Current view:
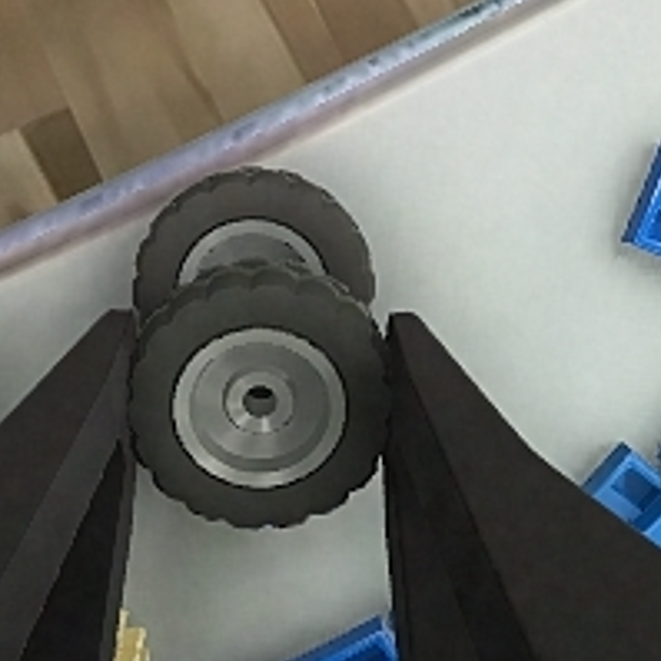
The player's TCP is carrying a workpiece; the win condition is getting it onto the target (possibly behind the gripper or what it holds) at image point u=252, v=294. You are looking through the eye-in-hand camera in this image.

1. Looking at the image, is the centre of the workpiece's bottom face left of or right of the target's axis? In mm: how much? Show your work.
Leading end at [261, 375], target at [252, 294]
Gap along the axis ≈ 2.3 mm
Pushed straight on, it lands at [262, 371]
Its miss has a component of 9.9 px right
Scale that way ≈ 8.26 px/mm
Offset = 9.9 / 8.26 = 1.2 mm
Answer: Right, 1.2 mm
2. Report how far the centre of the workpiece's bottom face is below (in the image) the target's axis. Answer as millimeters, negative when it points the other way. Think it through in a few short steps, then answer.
Leading end at [261, 375], target at [252, 294]
Gap along the axis ≈ 2.3 mm
Pushed straight on, it lands at [262, 371]
Its miss has a component of 76.4 px down in the image
Scale that way ≈ 7.87 px/mm
Offset = 76.4 / 7.87 = 9.7 mm
Answer: 9.7
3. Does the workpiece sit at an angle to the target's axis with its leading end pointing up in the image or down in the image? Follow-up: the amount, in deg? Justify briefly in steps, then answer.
Leading end at [261, 375]
10 mm back along its center line: [260, 400]
If it were straight, that would be at [259, 398]
The difference has a component of 1.7 px down in the image
At about 8.49 px/mm, that's 1.7 / 8.49 = 0.2 mm
Its tail end leans asin(0.2 / 10) = 1° that way, so its leading end points up in the image
Answer: Up, 1 degree
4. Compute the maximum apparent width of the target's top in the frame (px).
238 px
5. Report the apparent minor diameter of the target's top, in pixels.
229 px
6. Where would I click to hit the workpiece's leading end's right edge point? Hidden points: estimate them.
[386, 374]
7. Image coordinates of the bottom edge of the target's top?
[252, 408]
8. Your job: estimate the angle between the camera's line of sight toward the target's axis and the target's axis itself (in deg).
10 degrees
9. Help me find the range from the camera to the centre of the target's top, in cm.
12.0 cm
